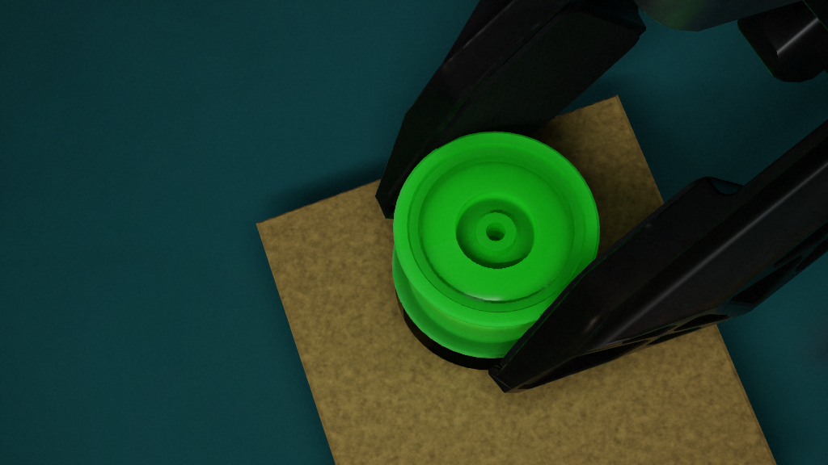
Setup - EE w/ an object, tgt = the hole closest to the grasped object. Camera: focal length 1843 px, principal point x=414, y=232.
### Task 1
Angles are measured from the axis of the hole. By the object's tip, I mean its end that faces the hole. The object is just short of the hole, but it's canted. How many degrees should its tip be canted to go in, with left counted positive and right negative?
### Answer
-7°
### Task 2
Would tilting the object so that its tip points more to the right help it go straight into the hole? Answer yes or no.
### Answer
yes
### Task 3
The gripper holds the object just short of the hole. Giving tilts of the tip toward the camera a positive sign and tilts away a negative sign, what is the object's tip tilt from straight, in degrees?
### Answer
-4°
